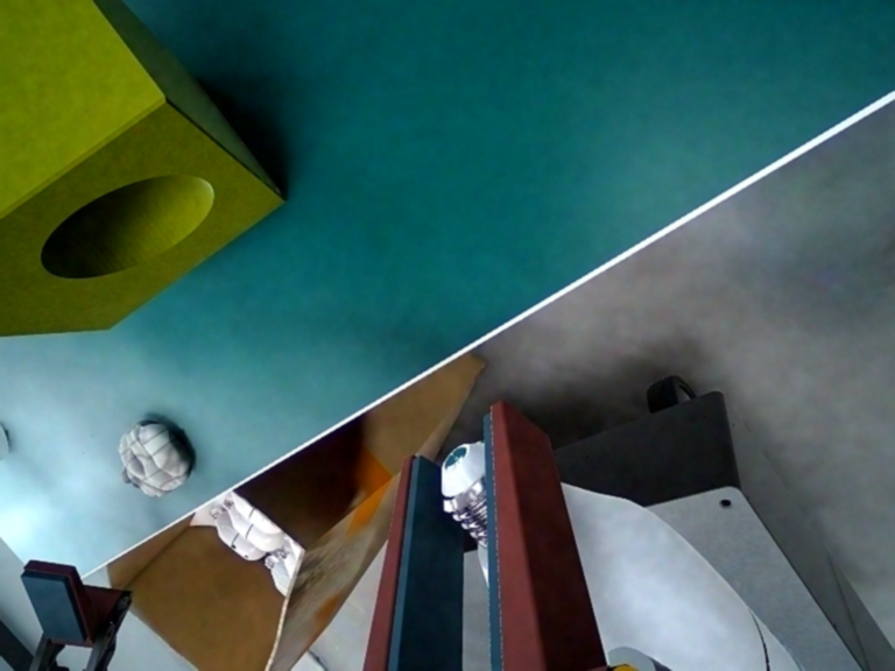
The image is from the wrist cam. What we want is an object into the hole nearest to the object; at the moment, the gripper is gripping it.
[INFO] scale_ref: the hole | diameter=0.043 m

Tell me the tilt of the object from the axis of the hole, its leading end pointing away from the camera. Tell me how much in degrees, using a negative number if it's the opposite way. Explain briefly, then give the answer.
Leading end at (454, 457)
50 mm back along its center line: (565, 569)
If it were straight, that would be at (557, 593)
The difference has a component of 8.3 px away from the camera
At about 2.26 px/mm, that's 8.3 / 2.26 = 3.7 mm
Its rear end leans asin(3.7 / 50) = 4° that way, so its leading end points towards the camera
Answer: -4

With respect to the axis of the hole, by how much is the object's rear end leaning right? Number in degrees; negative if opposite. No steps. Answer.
8
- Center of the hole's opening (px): (137, 229)
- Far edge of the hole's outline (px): (164, 251)
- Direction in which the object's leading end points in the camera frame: [-0.67, -0.72, -0.19]
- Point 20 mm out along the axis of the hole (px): (186, 291)

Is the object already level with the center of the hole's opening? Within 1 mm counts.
No
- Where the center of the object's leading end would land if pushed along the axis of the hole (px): (229, 160)
